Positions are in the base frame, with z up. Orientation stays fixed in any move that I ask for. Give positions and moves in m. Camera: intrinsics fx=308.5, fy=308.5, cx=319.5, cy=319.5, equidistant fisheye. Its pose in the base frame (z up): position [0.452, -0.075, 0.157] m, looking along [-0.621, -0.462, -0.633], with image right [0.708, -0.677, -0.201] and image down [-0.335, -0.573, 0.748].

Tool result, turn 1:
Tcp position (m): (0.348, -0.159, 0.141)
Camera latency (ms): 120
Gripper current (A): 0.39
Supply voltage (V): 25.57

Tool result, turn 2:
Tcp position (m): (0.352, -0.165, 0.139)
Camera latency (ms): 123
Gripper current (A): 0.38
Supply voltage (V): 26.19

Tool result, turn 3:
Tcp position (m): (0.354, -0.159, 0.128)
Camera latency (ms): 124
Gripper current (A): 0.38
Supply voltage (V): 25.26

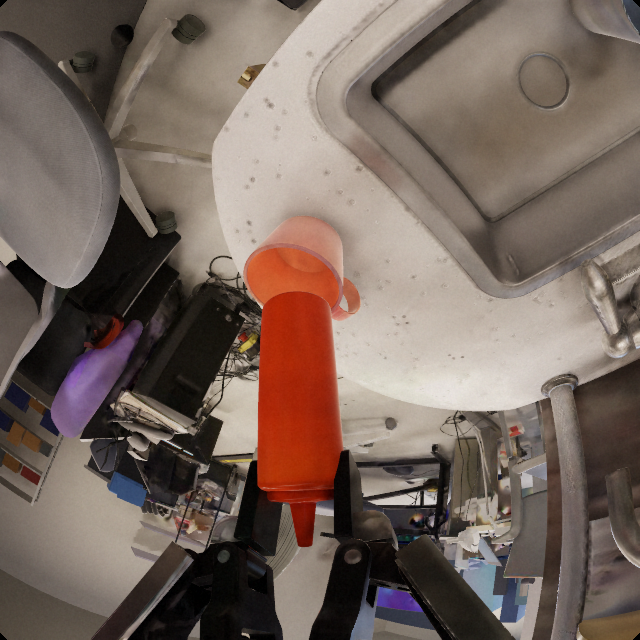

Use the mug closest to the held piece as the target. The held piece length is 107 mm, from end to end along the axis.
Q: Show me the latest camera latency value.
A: 124 ms

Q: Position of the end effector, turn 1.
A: (0.348, -0.159, 0.141)
